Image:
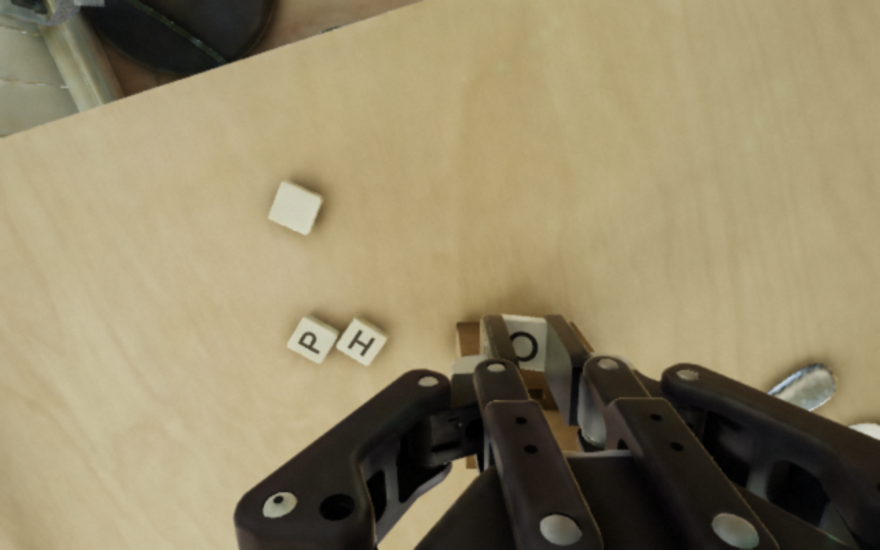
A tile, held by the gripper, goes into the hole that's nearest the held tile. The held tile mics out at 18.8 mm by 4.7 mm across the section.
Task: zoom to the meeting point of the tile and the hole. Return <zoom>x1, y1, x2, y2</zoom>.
<zoom>440, 310, 580, 450</zoom>
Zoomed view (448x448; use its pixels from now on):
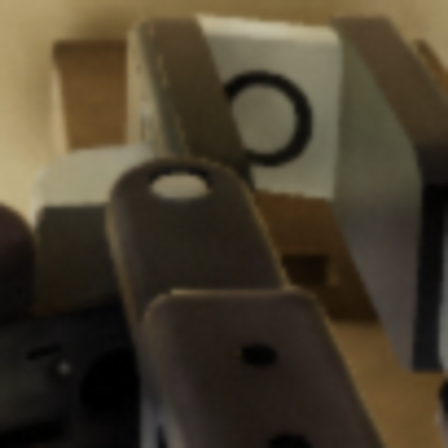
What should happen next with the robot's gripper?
Roll the tile 17.3° counterclockwise, as seen from its rear end. Move the tile 1 mm left and 5 mm closer to the camera. Then slide it straight in.
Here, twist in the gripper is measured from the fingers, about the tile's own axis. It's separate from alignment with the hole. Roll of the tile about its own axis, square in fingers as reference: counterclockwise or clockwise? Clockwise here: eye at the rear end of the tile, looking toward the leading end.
clockwise
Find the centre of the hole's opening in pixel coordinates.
(243, 270)
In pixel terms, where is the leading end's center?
(260, 183)
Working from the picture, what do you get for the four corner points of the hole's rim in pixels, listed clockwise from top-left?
(147, 254), (328, 254), (342, 285), (154, 286)
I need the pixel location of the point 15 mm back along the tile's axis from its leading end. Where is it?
(266, 60)
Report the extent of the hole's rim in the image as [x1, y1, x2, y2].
[147, 254, 342, 286]
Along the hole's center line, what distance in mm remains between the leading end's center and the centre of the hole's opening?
9 mm
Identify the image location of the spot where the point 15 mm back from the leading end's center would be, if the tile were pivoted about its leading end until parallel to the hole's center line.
(268, 60)
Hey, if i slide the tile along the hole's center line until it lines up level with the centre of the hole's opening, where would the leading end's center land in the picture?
(256, 250)
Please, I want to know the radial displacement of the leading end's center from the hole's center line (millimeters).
5 mm
